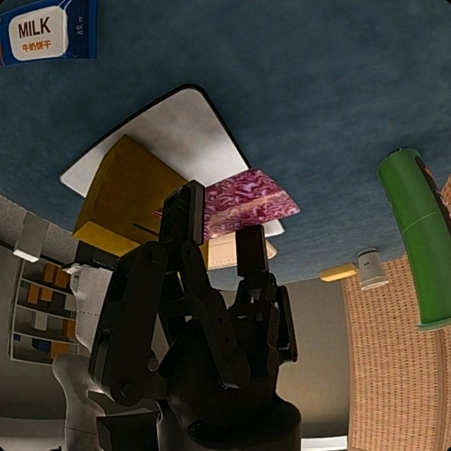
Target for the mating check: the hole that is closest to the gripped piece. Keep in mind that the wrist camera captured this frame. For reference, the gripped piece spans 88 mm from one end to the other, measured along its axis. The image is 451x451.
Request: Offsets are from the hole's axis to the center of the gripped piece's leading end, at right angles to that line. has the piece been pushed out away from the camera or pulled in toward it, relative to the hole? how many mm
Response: pulled in toward the camera, 2.9 mm
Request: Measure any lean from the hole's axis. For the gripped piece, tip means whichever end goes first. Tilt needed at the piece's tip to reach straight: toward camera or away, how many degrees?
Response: Toward, 6°
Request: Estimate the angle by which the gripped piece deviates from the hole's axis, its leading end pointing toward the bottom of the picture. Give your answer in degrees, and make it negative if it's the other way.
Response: -1
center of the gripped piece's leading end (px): x=180, y=227
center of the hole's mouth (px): x=159, y=236
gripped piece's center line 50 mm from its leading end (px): x=229, y=209
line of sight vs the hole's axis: 43°
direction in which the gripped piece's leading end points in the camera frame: [-0.77, 0.24, 0.59]
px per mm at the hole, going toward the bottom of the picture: 1.1
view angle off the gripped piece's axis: 42°
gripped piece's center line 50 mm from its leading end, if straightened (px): x=233, y=206
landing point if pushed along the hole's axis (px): x=157, y=236
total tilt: 6°
